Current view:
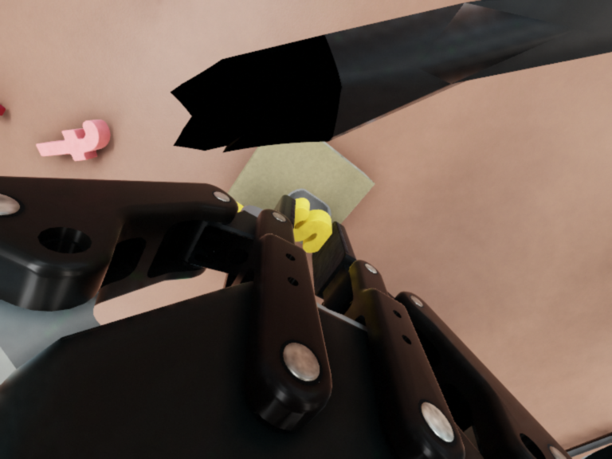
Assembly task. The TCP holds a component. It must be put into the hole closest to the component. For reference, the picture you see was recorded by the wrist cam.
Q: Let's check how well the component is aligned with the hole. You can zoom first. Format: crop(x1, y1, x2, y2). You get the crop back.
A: crop(250, 160, 350, 260)
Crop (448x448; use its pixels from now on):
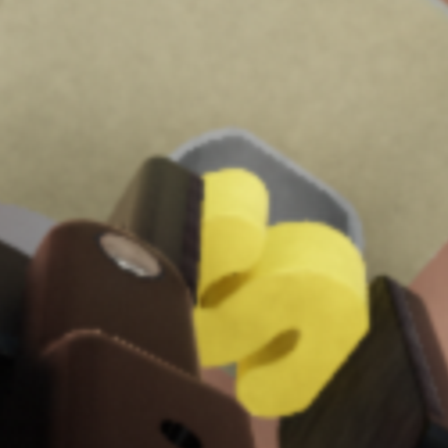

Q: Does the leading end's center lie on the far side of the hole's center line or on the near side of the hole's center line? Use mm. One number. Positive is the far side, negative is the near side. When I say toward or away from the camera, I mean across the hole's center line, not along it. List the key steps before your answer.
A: Leading end at (253, 270), hole at (249, 239)
Gap along the axis ≈ 16.2 mm
Pushed straight in, it lands at (247, 219)
Its miss has a component of 20.1 px to the near side
Scale that way ≈ 7.56 px/mm
Offset = 20.1 / 7.56 = 2.7 mm
So: -2.7

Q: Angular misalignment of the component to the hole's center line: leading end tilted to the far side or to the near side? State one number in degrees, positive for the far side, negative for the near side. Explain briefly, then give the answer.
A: Leading end at (253, 270)
10 mm back along its center line: (249, 317)
If it were straight, that would be at (257, 307)
The difference has a component of 10.0 px to the far side
At about 8.68 px/mm, that's 10.0 / 8.68 = 1.2 mm
Its tail end leans asin(1.2 / 10) = 7° that way, so its leading end points to the near side
So: -7

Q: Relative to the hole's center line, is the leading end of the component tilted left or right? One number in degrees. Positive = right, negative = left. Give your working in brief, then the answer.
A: Leading end at (253, 270)
10 mm back along its center line: (249, 317)
If it were straight, that would be at (257, 307)
The difference has a component of 8.7 px left
At about 9.55 px/mm, that's 8.7 / 9.55 = 0.9 mm
Its tail end leans asin(0.9 / 10) = 5° that way, so its leading end points right
So: 5

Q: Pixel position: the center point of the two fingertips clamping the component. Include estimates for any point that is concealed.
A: (243, 296)

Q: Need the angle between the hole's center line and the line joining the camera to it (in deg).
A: 21°

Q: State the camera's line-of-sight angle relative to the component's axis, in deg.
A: 30°

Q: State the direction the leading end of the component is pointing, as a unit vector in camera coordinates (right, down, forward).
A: [0.04, -0.52, 0.85]
